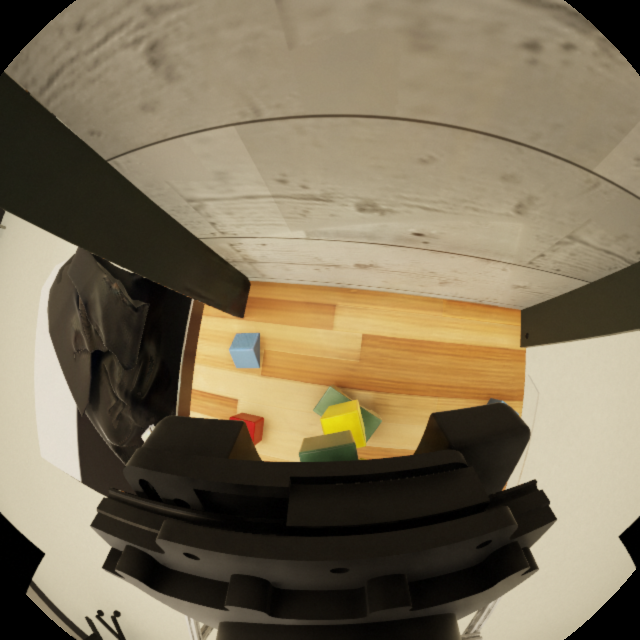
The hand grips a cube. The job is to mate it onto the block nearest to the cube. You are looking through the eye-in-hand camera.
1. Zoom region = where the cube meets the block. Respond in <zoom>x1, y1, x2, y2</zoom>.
<zoom>290, 400, 390, 500</zoom>
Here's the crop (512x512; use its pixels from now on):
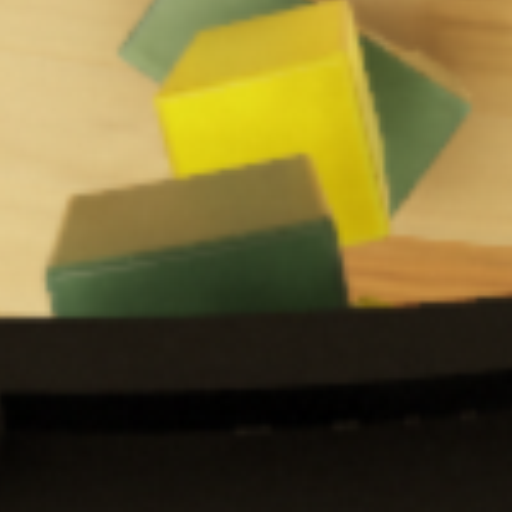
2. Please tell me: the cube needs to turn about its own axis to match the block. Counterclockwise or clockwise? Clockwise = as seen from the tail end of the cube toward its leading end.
counterclockwise
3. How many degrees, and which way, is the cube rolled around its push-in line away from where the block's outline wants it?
3° clockwise.
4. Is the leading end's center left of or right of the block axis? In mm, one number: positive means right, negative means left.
-4
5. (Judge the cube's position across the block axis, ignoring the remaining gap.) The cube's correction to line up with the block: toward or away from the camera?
Toward
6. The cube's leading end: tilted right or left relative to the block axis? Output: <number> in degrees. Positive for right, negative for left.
-6
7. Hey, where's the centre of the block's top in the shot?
[271, 168]
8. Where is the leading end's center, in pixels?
[210, 285]
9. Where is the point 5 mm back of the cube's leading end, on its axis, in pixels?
[211, 299]
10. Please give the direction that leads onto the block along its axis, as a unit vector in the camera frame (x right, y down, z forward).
[0.14, 0.15, 0.98]
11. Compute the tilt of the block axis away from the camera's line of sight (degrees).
15°
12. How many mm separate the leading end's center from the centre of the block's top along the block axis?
Can't tell exactly when looking along the axis: roughly 31 to 53 mm. A side view would settle it.
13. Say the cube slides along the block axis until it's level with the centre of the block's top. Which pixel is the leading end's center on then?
[235, 205]
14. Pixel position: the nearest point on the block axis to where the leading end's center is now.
[254, 242]
